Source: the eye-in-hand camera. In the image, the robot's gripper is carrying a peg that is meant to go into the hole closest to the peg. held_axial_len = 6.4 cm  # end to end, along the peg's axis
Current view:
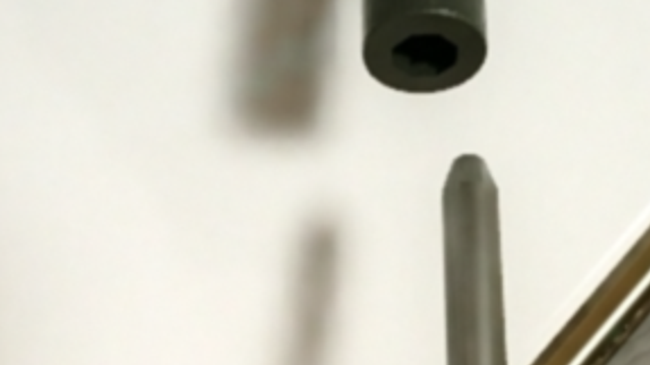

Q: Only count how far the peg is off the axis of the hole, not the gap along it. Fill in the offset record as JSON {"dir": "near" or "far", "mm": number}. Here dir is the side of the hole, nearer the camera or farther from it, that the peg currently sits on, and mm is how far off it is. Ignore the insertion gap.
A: {"dir": "far", "mm": 7.7}
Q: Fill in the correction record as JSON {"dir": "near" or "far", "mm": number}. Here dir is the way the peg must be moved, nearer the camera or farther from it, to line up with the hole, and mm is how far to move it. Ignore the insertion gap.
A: {"dir": "near", "mm": 7.7}
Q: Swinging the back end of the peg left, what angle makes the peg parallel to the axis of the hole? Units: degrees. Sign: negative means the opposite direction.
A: 0
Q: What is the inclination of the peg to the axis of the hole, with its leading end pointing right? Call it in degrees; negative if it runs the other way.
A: 0
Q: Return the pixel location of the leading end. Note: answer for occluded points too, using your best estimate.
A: (467, 160)
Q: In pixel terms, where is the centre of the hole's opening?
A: (424, 56)
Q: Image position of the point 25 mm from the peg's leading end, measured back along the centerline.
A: (475, 342)
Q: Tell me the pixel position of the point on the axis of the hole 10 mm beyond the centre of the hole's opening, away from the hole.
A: (426, 126)
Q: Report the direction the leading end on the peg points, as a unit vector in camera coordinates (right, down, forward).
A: [-0.01, -0.95, 0.30]
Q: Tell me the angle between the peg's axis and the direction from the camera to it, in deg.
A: 58°
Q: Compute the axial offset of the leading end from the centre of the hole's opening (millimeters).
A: 10.4 mm
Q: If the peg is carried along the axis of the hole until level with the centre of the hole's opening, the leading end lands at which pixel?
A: (464, 91)
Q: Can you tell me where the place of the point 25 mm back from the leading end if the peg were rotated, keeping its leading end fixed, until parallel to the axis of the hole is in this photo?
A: (475, 343)
